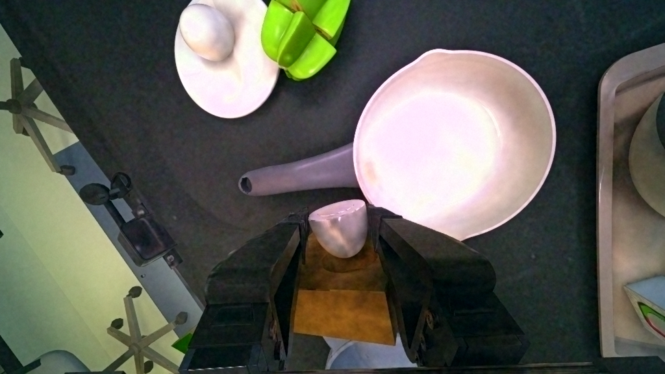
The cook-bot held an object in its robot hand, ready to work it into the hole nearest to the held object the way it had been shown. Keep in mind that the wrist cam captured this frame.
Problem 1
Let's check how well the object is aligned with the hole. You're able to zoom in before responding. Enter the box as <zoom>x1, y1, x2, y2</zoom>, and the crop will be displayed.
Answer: <zoom>280, 170, 410, 300</zoom>
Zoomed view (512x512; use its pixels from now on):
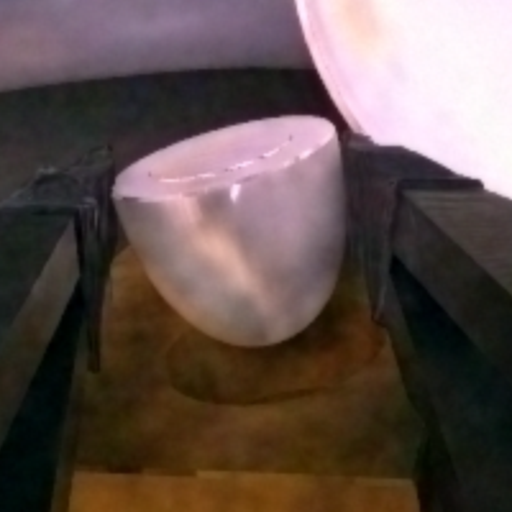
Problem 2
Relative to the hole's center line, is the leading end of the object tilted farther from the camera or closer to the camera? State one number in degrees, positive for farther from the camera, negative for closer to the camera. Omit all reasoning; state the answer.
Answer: 0
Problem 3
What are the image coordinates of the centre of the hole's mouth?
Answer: (274,342)
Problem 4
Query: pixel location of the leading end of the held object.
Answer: (272,334)
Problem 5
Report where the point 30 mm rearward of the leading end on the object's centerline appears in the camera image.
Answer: (221,157)
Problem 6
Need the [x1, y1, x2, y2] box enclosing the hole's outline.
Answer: [164, 292, 387, 405]
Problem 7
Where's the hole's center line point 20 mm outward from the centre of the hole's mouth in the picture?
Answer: (249,225)
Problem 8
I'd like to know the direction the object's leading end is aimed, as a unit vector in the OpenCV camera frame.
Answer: [0.27, 0.95, 0.14]
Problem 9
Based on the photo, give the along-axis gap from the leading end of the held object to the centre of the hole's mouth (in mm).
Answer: 2.1 mm
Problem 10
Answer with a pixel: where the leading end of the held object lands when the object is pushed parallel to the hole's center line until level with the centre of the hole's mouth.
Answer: (275,347)
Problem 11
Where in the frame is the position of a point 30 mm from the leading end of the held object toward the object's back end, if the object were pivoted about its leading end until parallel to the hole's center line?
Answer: (234,154)
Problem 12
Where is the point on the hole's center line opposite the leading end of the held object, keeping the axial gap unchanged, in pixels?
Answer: (271,330)
